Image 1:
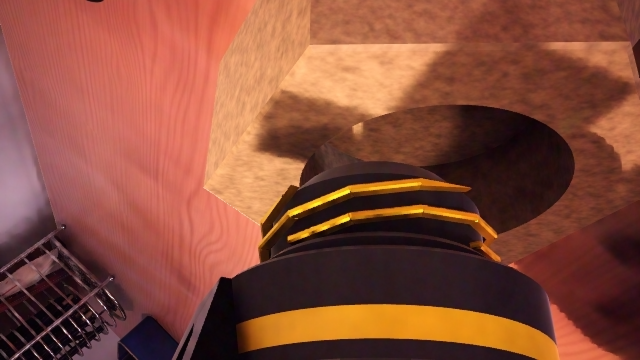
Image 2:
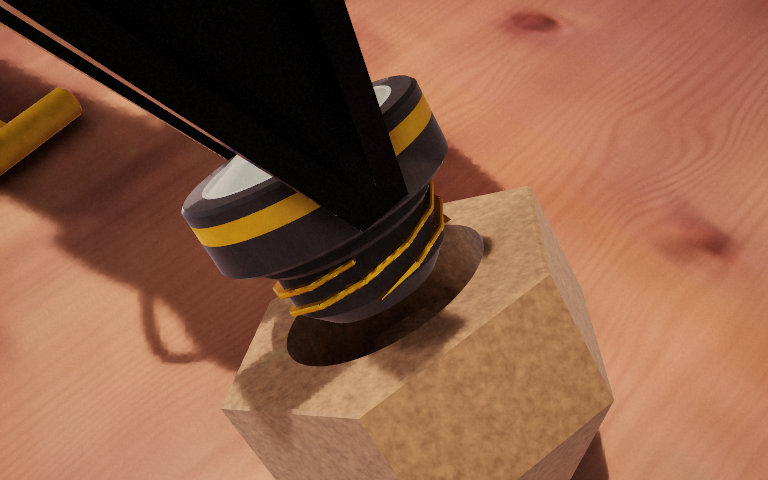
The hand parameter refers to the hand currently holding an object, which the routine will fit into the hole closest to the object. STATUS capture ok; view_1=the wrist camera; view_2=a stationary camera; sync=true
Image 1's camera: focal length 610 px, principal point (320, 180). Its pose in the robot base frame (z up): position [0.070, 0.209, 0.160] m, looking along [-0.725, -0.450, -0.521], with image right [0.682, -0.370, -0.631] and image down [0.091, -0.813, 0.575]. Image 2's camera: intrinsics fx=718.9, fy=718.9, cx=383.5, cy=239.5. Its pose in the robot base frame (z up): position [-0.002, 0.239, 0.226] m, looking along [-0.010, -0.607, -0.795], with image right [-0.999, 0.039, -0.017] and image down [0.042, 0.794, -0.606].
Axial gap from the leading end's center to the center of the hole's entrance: 9 mm
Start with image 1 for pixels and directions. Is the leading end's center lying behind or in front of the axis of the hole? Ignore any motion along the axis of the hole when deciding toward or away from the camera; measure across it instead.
In front
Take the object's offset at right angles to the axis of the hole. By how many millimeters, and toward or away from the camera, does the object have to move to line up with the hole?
11 mm away from the camera.
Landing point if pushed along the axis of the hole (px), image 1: (372, 161)
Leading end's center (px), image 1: (374, 202)
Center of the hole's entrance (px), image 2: (382, 289)
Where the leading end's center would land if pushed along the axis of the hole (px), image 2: (398, 313)
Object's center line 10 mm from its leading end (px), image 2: (356, 244)
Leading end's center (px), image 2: (379, 282)
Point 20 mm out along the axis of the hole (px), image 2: (339, 220)
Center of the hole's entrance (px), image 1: (432, 188)
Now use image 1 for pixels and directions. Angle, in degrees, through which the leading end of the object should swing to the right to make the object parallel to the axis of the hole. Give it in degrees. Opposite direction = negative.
-1
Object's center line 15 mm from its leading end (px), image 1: (376, 282)
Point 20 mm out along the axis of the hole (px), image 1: (442, 284)
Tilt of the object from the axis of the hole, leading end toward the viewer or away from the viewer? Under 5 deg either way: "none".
none
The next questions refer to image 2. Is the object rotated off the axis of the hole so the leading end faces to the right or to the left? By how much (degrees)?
1 deg left
